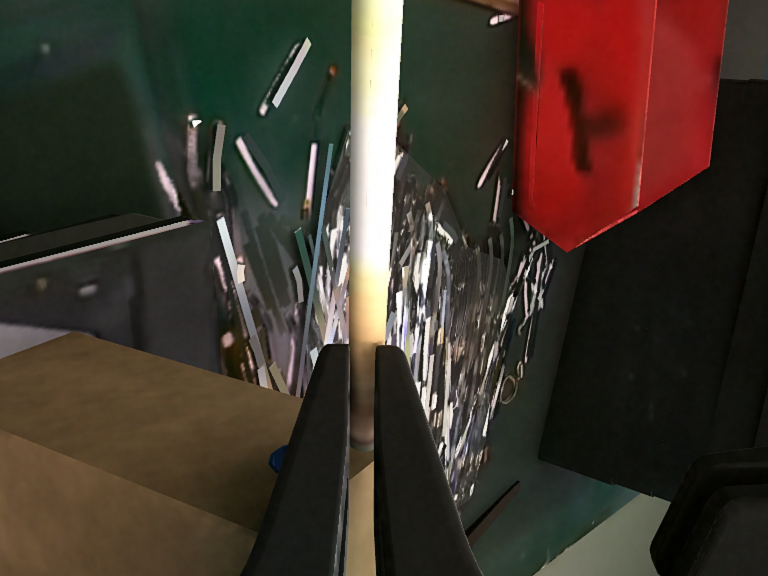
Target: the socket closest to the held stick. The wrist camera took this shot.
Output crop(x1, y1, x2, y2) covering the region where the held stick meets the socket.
crop(210, 250, 530, 570)
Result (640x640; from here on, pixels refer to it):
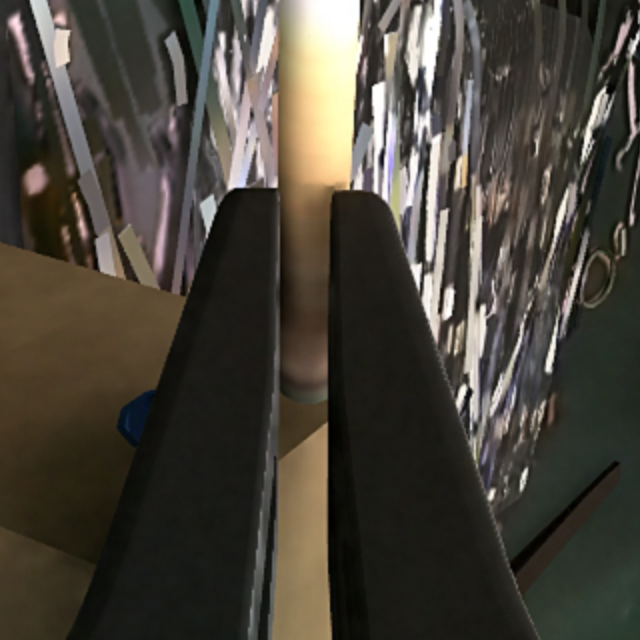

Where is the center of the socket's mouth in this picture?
(193, 419)

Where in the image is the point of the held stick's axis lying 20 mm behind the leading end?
(313, 189)

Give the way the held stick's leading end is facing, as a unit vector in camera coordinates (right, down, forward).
[-0.03, 0.72, 0.69]

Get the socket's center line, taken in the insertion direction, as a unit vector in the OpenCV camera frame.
[-0.01, 0.95, 0.31]

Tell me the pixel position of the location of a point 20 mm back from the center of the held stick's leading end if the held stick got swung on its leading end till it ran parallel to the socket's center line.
(309, 116)

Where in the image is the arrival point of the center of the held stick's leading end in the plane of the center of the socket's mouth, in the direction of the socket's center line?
(307, 424)

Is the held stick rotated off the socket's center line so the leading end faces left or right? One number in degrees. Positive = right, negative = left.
0

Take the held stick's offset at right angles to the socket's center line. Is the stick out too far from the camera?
No

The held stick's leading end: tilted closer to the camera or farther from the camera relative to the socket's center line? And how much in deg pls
25° farther

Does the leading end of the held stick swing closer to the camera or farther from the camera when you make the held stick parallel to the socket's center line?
closer
